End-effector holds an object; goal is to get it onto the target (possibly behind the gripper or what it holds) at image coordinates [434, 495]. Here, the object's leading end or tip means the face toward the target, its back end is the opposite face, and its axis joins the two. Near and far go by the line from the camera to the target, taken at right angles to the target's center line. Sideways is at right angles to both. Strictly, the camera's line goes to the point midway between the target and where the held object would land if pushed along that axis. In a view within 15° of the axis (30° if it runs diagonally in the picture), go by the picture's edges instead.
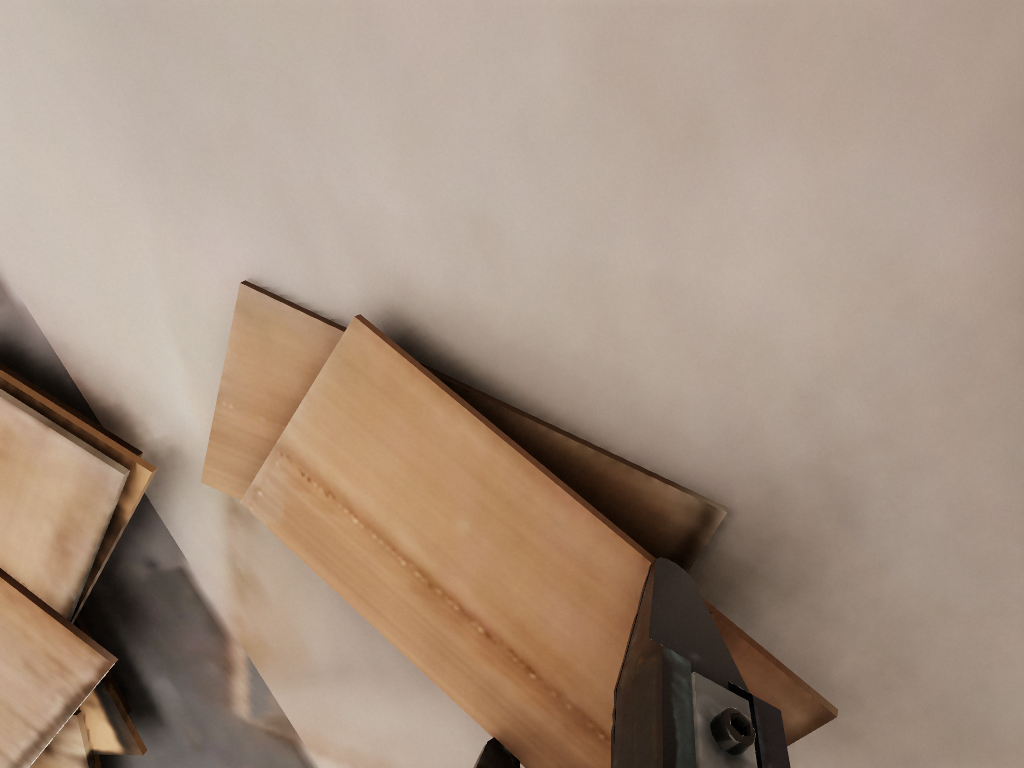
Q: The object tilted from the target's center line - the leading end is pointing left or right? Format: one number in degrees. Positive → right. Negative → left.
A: 12
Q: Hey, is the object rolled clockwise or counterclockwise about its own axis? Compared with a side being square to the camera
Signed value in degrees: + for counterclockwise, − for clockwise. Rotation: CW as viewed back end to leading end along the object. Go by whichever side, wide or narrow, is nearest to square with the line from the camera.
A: 4
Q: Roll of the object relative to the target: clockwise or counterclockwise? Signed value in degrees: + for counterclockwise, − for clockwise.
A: -9
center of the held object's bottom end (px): [492, 586]
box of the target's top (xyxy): [202, 286, 714, 664]
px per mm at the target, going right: 4.3
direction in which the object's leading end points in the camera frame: [0.45, -0.29, 0.84]
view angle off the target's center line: 40°
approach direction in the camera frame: [0.28, -0.41, 0.87]
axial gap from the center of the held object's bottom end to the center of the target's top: 18.4 mm
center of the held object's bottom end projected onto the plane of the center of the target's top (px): [517, 535]
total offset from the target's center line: 21.1 mm
